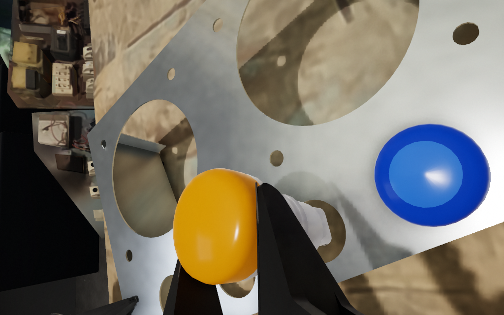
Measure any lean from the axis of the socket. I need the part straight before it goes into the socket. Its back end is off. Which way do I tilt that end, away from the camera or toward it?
Toward the camera.

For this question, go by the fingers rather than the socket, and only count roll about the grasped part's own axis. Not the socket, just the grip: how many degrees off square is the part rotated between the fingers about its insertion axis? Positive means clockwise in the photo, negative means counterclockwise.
11°

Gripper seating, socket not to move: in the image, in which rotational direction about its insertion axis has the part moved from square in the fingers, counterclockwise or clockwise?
Clockwise

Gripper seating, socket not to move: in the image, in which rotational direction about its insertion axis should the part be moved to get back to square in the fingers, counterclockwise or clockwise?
Counterclockwise

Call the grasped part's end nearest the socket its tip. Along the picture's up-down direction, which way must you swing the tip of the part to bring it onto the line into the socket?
Upward

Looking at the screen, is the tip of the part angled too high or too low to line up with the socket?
Too low

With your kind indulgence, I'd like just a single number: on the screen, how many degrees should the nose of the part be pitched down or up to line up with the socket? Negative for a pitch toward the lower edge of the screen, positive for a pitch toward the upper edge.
+8°
